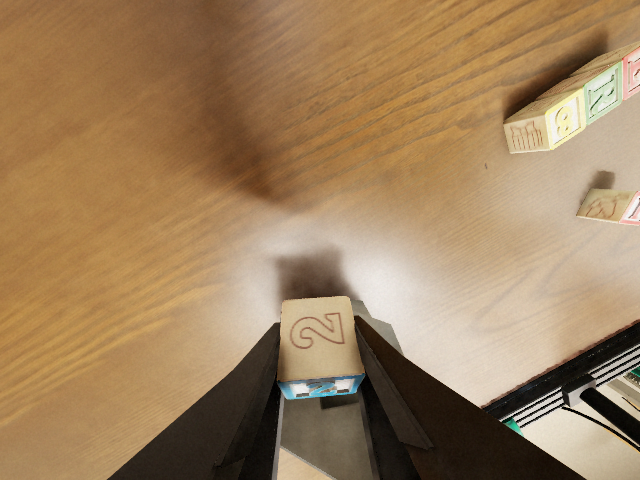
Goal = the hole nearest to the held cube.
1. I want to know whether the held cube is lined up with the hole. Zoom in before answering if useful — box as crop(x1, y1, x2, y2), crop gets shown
crop(220, 310, 390, 480)
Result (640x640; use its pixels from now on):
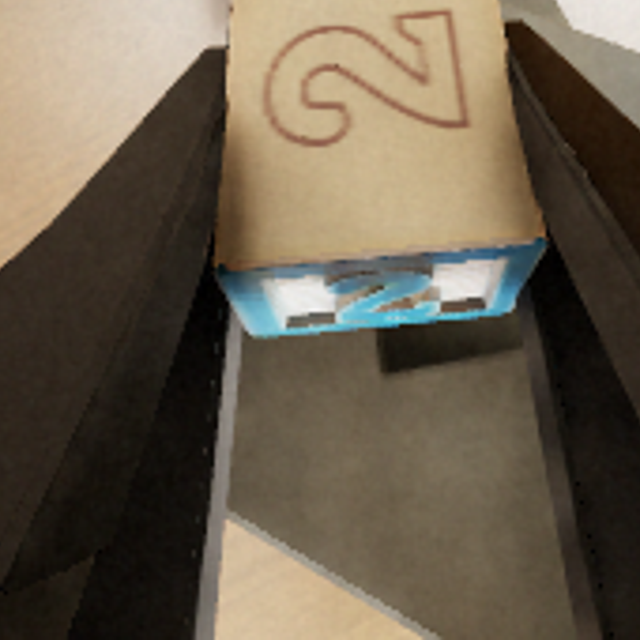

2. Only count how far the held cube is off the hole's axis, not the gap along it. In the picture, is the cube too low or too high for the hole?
It's too low in the picture.

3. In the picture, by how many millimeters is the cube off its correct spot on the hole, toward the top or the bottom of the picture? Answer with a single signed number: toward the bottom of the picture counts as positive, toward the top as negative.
+3 mm

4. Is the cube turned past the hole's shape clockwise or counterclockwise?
clockwise

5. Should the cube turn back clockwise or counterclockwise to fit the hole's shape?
counterclockwise

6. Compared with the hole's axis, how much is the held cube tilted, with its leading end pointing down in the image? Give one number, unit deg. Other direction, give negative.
0

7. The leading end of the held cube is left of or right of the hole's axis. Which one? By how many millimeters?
15 mm left

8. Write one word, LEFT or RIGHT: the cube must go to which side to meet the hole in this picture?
RIGHT

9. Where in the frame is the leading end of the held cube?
x=372, y=180

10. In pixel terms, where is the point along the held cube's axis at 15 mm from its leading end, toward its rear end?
x=372, y=137

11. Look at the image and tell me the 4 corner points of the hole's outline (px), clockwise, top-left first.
x=353, y=146, x=526, y=119, x=587, y=336, x=380, y=375

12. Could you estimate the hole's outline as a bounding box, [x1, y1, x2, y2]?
[353, 119, 587, 375]

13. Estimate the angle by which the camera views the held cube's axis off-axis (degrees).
17

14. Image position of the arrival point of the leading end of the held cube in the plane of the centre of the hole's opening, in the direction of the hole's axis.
x=371, y=254
